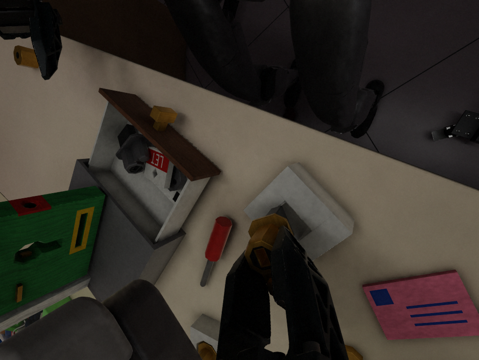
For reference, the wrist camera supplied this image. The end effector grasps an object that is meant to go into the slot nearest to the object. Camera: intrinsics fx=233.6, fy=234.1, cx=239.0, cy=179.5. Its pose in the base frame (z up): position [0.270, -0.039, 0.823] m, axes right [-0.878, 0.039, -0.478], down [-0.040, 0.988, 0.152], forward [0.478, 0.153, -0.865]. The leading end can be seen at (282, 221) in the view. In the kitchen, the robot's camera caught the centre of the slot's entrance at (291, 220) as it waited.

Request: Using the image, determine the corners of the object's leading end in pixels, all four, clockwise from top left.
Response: (270, 208), (282, 204), (295, 235), (283, 238)
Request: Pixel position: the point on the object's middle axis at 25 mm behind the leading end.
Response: (275, 234)
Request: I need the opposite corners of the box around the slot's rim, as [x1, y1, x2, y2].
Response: [272, 200, 311, 240]
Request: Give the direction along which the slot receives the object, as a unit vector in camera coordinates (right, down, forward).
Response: [0.48, -0.15, 0.87]
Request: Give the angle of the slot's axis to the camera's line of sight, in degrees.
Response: 25
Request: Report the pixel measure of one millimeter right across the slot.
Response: 1.3
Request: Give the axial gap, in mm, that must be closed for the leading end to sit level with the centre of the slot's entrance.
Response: 3 mm
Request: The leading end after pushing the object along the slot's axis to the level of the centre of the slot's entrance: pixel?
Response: (284, 220)
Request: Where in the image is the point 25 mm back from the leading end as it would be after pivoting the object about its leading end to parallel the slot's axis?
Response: (271, 232)
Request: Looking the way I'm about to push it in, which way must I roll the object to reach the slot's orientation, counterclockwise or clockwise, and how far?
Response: Counterclockwise, 22°.
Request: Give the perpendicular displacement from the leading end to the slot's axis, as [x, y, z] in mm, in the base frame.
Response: [-6.3, -0.6, 0.0]
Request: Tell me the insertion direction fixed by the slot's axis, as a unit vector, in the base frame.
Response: [0.00, 0.00, -1.00]
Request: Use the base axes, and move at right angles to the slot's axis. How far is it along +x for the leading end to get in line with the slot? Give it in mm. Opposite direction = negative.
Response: -6
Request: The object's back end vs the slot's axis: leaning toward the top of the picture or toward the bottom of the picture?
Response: down
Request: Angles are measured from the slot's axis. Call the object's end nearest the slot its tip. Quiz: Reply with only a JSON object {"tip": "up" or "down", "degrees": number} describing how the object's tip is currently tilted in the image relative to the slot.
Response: {"tip": "up", "degrees": 2}
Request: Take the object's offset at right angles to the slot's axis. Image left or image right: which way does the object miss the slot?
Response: Image left
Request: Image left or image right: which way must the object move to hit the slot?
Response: Image right
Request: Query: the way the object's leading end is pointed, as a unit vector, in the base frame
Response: [0.12, -0.04, -0.99]
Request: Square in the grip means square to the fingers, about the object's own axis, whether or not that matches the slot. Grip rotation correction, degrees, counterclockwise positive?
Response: +14°
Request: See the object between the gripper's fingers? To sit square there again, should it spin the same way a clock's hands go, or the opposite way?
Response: It should spin the opposite way to a clock's hands, by 14°.
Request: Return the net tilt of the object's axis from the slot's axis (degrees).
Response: 7
